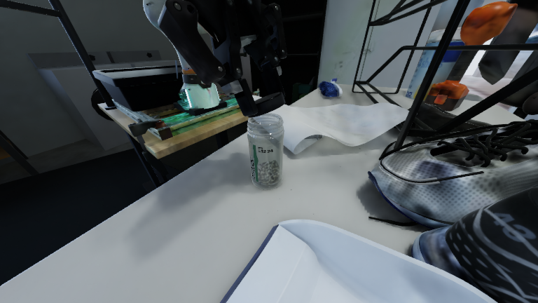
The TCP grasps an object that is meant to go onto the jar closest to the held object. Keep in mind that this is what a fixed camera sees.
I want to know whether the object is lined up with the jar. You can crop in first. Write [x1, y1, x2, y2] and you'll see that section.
[220, 50, 320, 150]
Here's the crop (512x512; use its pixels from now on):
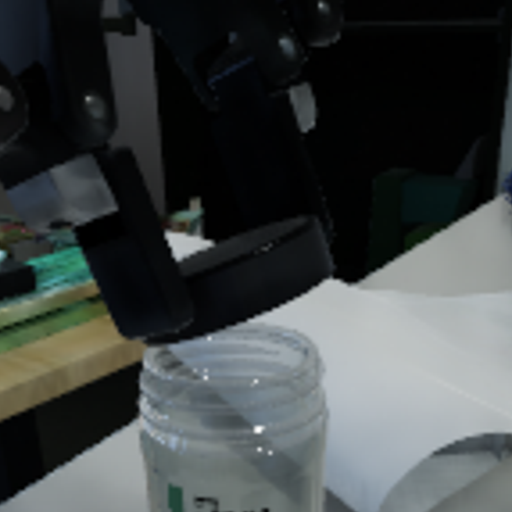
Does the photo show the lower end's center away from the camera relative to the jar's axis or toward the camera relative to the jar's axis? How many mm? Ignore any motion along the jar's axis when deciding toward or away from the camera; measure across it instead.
Can't tell exactly from this view: probably between 1 mm toward and 9 mm away. A closer look or another angle would help.
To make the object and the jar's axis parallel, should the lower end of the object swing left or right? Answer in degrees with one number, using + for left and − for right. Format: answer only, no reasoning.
19
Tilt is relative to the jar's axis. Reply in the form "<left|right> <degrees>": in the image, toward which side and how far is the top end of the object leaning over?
left 19
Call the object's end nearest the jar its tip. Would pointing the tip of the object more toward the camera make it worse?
Yes
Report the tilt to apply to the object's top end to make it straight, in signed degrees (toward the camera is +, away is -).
+8°
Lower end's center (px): (237, 305)
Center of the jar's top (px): (230, 349)
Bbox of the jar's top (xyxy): [142, 320, 319, 384]
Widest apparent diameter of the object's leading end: 206 px
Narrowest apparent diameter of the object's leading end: 33 px
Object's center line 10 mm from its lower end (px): (222, 265)
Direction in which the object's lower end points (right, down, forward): [0.35, 0.85, 0.39]
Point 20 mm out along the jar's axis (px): (227, 266)
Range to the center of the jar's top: 20.5 cm
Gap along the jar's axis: 9 mm
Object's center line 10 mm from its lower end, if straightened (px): (235, 263)
